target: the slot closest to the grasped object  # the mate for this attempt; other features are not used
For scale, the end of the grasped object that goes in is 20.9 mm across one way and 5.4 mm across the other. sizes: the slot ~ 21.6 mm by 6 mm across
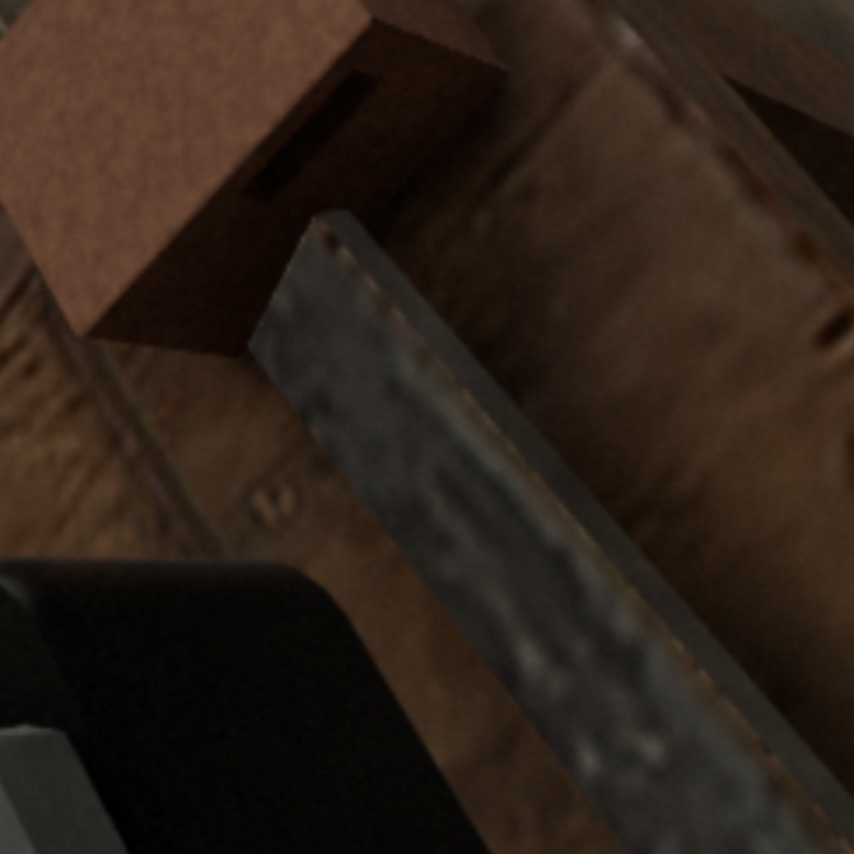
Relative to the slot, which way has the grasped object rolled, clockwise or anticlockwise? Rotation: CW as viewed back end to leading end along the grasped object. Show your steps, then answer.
Across its leading end, its midline runs from (258, 331) to (330, 211)
Matched to the slot, that would run from (244, 332) to (344, 211)
So it's rolled about 14° anticlockwise
=> Anticlockwise

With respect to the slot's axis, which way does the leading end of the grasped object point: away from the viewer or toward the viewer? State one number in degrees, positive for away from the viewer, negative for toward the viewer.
-2

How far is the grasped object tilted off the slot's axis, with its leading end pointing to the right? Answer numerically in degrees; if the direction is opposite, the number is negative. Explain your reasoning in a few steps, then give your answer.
Leading end at (293, 272)
50 mm back along its center line: (554, 601)
If it were straight, that would be at (515, 625)
The difference has a component of 45.6 px to the right
At about 9.62 px/mm, that's 45.6 / 9.62 = 4.7 mm
Its back end leans asin(4.7 / 50) = 5° that way, so its leading end points to the left
=> -5
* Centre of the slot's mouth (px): (310, 138)
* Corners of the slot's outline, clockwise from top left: (353, 69), (384, 80), (269, 203), (236, 195)
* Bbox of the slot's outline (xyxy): [236, 69, 384, 203]
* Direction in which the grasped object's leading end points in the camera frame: [-0.61, -0.69, 0.38]
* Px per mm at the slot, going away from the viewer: 4.6
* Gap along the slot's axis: 14.5 mm
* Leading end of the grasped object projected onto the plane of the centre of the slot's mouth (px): (237, 182)
